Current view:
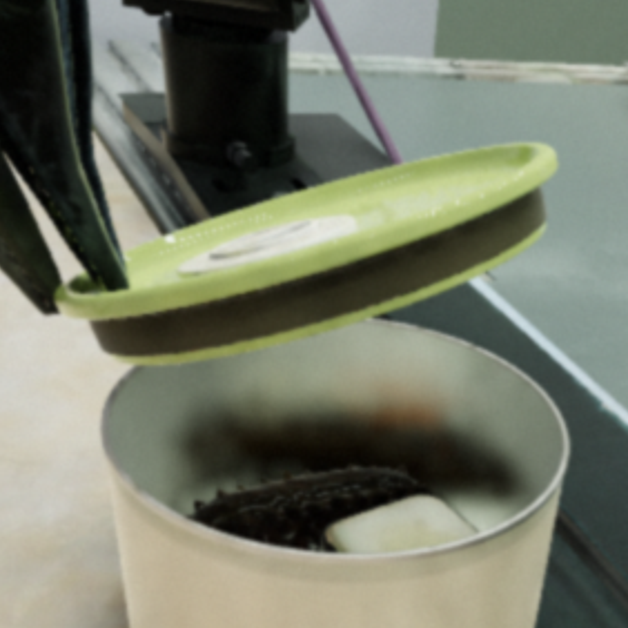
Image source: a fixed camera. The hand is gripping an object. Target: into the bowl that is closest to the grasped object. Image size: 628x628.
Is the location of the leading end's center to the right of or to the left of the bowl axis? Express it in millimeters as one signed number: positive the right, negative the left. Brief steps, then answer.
Leading end at (329, 281), bowl at (344, 419)
Gap along the axis ≈ 32.6 mm
Pushed straight in, it lands at (325, 401)
Its miss has a component of 20.1 px to the left
Scale that way ≈ 4.0 px/mm
Offset = 20.1 / 4.0 = 5.0 mm
=> -5.0
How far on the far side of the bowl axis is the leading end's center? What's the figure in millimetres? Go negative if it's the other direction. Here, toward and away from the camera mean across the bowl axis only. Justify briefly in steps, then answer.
Leading end at (329, 281), bowl at (344, 419)
Gap along the axis ≈ 32.6 mm
Pushed straight in, it lands at (325, 401)
Its miss has a component of 15.9 px further from the camera
Scale that way ≈ 1.99 px/mm
Offset = 15.9 / 1.99 = 8.0 mm
=> 8.0
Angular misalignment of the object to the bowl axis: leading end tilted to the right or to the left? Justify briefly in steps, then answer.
Leading end at (329, 281)
10 mm back along its center line: (315, 239)
If it were straight, that would be at (330, 240)
The difference has a component of 15.8 px to the left
At about 4.4 px/mm, that's 15.8 / 4.4 = 3.6 mm
Its top leans asin(3.6 / 10) = 21° that way, so its leading end points to the right
=> Right
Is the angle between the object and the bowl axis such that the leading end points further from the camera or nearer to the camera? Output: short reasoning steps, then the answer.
If it were straight, the object would be seen about 67° from end-on
It's seen about 81° from end-on
Its top leans 81 - 67 = 14° further from the camera, so its leading end points nearer to the camera
=> Nearer
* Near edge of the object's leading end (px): (302, 338)
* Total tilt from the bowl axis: 25 degrees
